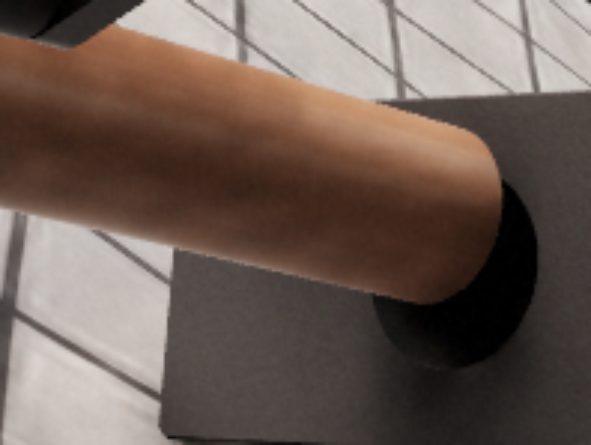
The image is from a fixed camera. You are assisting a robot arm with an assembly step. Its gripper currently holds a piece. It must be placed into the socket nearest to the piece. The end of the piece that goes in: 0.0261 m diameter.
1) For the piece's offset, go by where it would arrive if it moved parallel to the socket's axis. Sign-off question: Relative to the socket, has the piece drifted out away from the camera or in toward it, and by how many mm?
Out away from the camera, 2 mm

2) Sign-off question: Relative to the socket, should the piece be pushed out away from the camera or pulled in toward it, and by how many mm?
In toward the camera, 2 mm

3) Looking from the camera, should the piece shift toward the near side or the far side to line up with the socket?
Near side

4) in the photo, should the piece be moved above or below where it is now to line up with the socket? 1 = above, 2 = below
2

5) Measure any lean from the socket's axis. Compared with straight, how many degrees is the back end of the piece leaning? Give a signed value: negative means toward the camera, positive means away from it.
+10.9°

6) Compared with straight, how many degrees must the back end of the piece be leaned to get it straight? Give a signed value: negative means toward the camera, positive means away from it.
-10.9°
